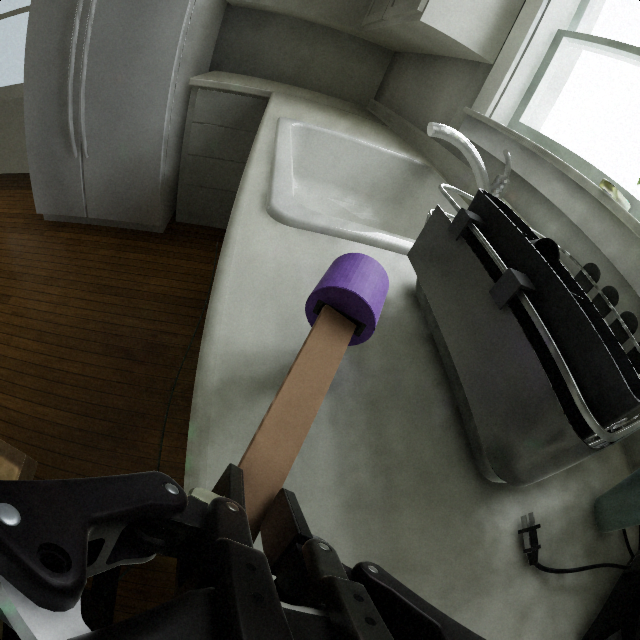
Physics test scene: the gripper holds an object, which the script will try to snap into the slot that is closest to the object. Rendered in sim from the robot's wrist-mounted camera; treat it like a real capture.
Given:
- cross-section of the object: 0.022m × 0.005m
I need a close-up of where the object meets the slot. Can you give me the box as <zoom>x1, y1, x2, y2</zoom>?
<zoom>230, 210, 440, 420</zoom>
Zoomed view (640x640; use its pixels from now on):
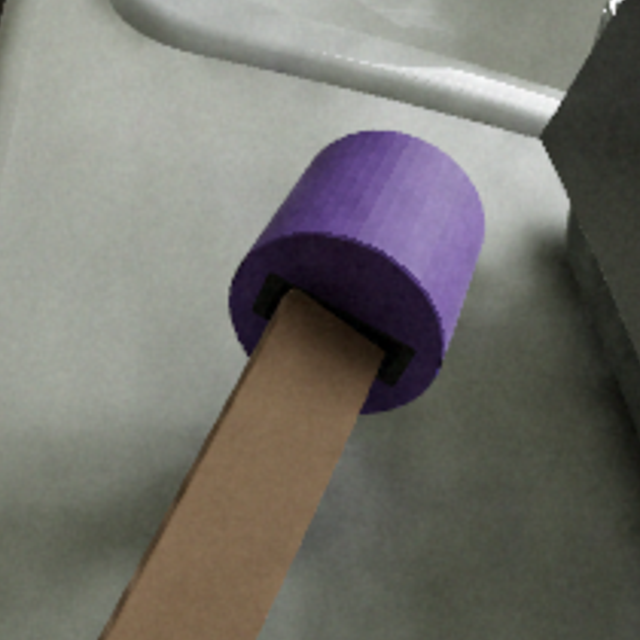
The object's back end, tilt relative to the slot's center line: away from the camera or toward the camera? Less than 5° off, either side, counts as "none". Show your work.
If it were straight, the object would be seen about 42° from end-on
It's seen about 54° from end-on
Its back end leans 54 - 42 = 12° away from the camera, so its leading end points toward the camera
Answer: Away
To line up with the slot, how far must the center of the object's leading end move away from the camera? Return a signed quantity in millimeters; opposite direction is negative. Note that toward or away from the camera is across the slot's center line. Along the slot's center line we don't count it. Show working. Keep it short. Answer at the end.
Leading end at (334,324), slot at (332,330)
Gap along the axis ≈ 1.4 mm
Pushed straight in, it lands at (336,320)
Its miss has a component of 10.9 px toward the camera
Scale that way ≈ 3.88 px/mm
Offset = 10.9 / 3.88 = 2.8 mm
Answer: +2.8
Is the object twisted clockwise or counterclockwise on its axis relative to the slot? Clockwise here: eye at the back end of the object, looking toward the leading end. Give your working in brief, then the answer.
Across its leading end, its midline runs from (288,291) to (379,357)
Matched to the slot, that would run from (283,298) to (386,351)
So it's rolled about 14° clockwise
Answer: Clockwise
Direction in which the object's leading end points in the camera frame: [0.39, -0.74, 0.55]
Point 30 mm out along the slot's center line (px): (278,435)
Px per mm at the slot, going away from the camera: 3.8
